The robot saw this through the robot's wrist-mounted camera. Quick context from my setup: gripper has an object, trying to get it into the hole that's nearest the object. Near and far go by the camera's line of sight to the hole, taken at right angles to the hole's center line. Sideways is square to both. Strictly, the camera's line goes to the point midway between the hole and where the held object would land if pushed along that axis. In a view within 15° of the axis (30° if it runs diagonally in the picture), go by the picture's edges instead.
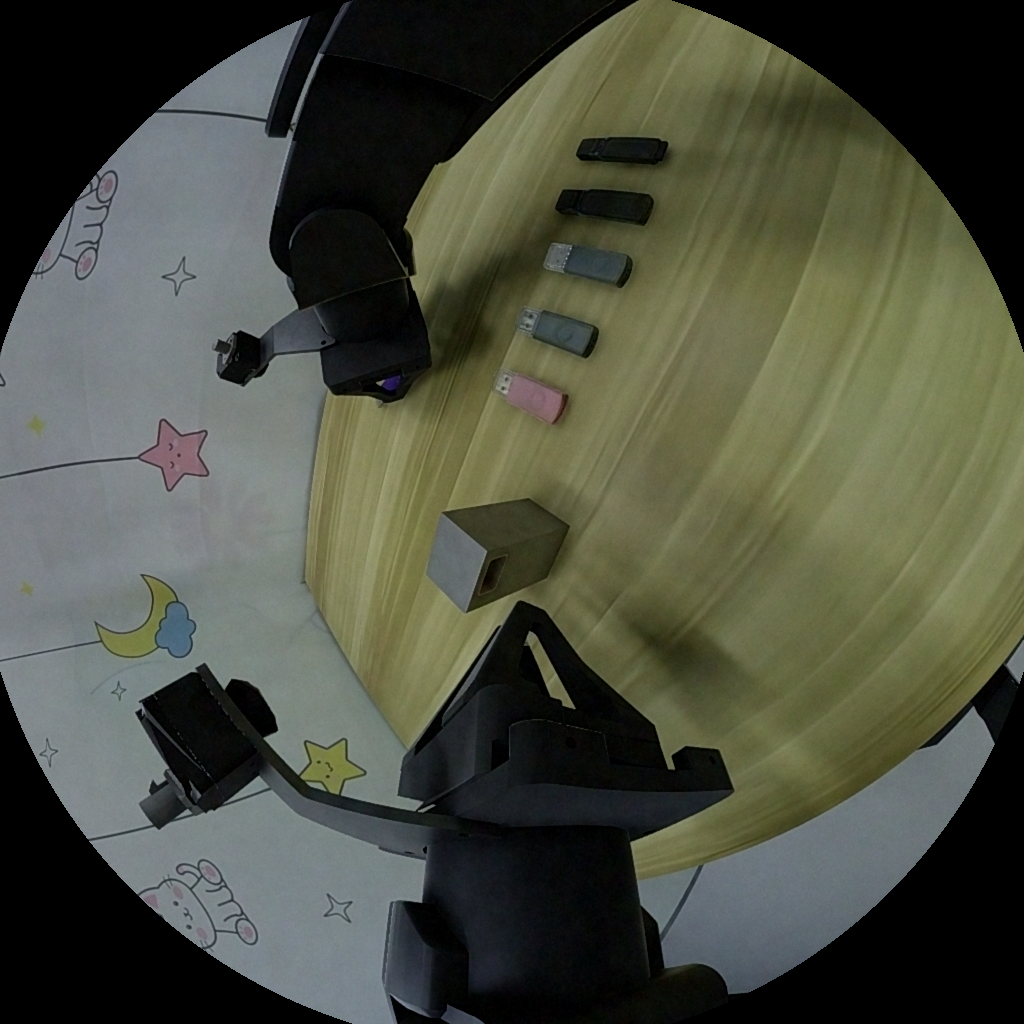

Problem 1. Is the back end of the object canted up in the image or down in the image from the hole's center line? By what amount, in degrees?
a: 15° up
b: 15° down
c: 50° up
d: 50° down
b

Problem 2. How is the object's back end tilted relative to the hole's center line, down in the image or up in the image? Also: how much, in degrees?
Down, 15°

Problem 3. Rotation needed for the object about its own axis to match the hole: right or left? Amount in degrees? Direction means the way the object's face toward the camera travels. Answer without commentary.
Left, 9°

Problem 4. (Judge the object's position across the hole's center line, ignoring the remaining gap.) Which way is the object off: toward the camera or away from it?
Away from the camera, 13 mm.

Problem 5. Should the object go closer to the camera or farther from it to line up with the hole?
Closer

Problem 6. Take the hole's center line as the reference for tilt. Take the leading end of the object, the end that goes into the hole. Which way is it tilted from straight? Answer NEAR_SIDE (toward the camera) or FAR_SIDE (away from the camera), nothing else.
FAR_SIDE

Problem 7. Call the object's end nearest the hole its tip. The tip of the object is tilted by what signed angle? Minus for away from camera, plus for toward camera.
-9°

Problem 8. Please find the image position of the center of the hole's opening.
(492, 575)

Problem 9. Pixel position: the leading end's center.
(518, 610)

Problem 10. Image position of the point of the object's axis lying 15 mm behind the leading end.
(533, 634)

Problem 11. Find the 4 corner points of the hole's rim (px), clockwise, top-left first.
(490, 560), (507, 554), (494, 588), (478, 595)

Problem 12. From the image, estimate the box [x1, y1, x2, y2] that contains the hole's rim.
[478, 554, 507, 595]

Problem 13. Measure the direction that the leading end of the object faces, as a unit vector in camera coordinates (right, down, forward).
[-0.44, -0.60, 0.67]

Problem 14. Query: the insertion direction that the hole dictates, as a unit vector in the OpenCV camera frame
[-0.70, -0.50, 0.52]

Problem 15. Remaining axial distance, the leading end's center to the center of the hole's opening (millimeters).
16 mm

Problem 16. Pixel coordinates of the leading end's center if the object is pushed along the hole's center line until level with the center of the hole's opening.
(495, 590)
